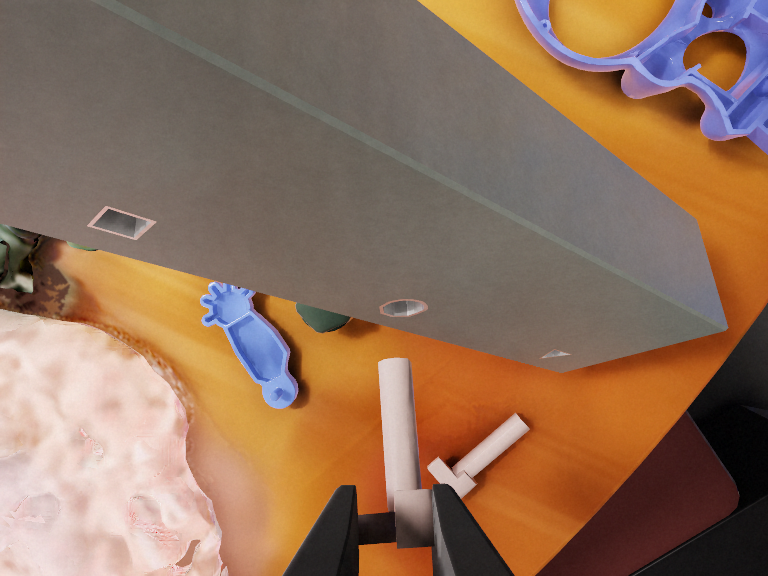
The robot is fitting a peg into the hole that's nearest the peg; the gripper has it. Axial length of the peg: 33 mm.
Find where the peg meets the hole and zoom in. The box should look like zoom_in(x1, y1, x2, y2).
zoom_in(250, 230, 530, 510)
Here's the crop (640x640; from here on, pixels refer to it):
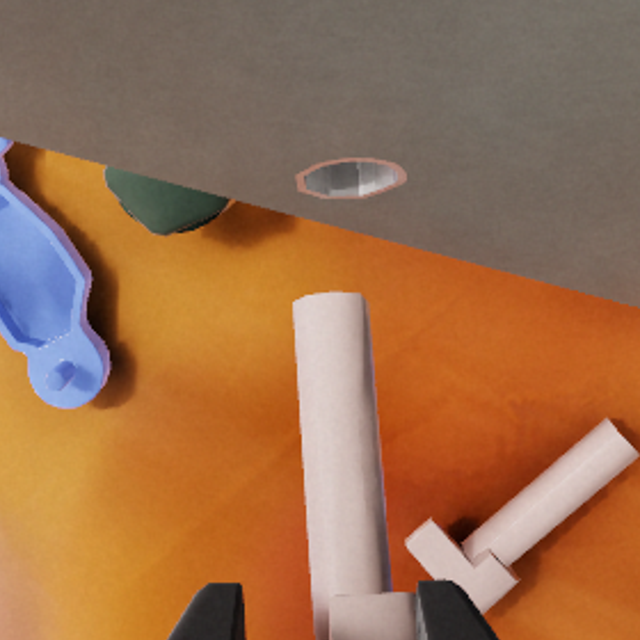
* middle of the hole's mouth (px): [350, 179]
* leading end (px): [330, 302]
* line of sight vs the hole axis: 69°
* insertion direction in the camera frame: [-0.05, -0.92, 0.39]
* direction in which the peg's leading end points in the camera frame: [-0.06, -0.92, 0.39]
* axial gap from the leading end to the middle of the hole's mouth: 10 mm
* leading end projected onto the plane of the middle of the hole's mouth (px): [323, 195]
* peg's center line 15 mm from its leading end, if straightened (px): [341, 485]
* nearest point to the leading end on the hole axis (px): [357, 288]

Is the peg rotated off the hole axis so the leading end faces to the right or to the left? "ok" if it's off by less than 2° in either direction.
ok

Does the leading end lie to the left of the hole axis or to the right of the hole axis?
left

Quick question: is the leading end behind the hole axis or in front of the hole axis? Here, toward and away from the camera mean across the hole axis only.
behind
